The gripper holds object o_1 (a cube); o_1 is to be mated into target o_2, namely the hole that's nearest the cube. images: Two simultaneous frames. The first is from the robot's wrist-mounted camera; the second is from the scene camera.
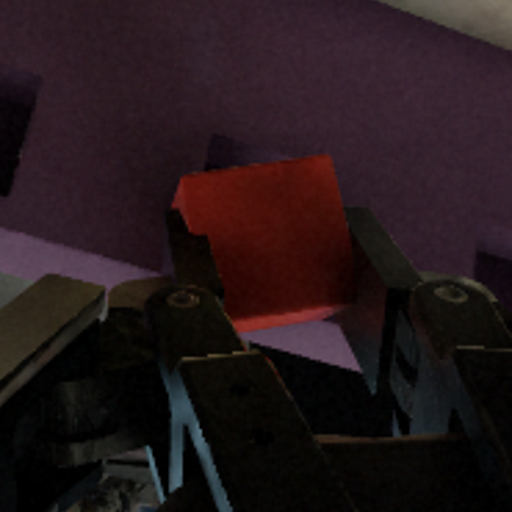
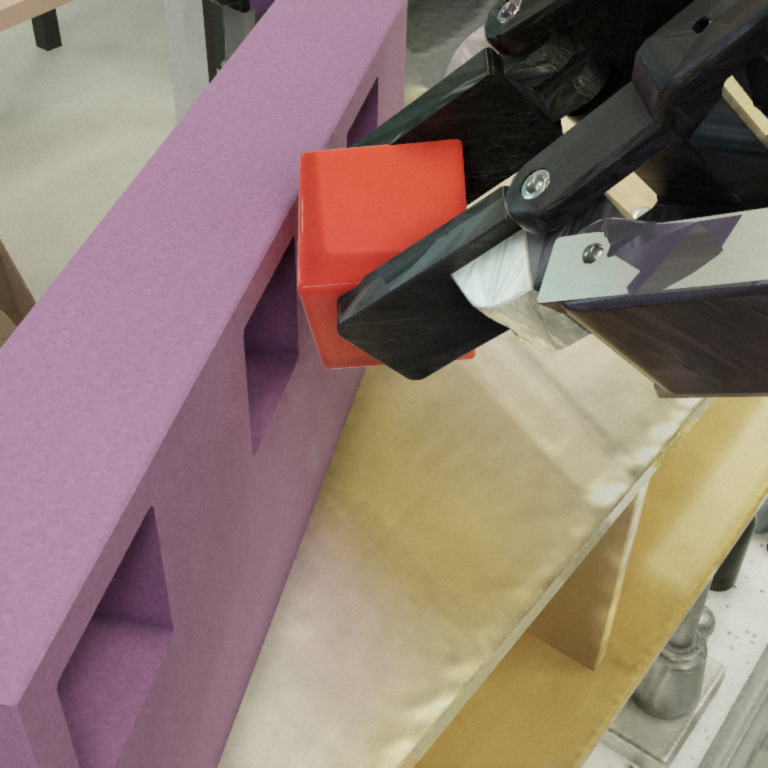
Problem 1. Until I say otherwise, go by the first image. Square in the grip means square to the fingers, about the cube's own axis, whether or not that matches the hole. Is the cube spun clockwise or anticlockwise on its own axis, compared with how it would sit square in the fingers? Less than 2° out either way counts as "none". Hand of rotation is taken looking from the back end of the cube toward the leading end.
Anticlockwise
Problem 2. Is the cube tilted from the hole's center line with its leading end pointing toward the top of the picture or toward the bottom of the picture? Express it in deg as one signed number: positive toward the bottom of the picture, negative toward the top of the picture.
-5
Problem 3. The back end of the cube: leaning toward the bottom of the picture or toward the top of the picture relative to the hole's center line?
Down
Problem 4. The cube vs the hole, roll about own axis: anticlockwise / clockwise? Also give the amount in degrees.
22° anticlockwise
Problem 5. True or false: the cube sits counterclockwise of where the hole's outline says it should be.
True.
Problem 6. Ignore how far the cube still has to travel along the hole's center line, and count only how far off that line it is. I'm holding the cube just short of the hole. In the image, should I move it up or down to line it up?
up
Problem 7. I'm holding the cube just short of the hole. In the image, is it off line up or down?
down
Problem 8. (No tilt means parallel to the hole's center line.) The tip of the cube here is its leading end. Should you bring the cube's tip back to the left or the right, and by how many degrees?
The left, 13°
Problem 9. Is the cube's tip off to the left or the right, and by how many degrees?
The right, 13°
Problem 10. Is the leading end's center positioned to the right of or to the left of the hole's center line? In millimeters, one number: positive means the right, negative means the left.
-7.8
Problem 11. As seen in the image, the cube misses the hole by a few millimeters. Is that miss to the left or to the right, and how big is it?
To the left, 7.8 mm
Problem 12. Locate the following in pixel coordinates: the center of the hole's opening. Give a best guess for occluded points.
[262, 209]
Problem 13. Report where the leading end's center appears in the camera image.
[245, 265]
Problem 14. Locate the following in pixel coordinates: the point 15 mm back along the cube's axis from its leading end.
[258, 251]
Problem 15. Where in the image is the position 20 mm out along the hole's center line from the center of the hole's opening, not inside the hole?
[300, 179]
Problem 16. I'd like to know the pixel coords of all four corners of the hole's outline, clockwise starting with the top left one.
[211, 131], [331, 170], [315, 289], [188, 251]
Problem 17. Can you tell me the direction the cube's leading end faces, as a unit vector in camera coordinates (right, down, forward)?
[-0.06, 0.26, 0.96]
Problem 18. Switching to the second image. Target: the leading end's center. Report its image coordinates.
[310, 263]
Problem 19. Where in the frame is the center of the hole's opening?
[273, 345]
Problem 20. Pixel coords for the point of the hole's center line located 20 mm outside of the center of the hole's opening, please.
[375, 361]
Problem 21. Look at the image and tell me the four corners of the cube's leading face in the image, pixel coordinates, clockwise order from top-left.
[298, 149], [323, 243], [322, 372], [295, 289]
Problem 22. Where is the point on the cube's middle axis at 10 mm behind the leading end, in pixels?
[364, 259]
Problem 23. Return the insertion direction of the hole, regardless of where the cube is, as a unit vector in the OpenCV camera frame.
[-0.98, -0.16, 0.15]
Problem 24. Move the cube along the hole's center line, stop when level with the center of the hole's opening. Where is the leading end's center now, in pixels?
[276, 258]
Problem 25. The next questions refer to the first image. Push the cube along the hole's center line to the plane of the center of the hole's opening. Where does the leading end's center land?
[234, 272]
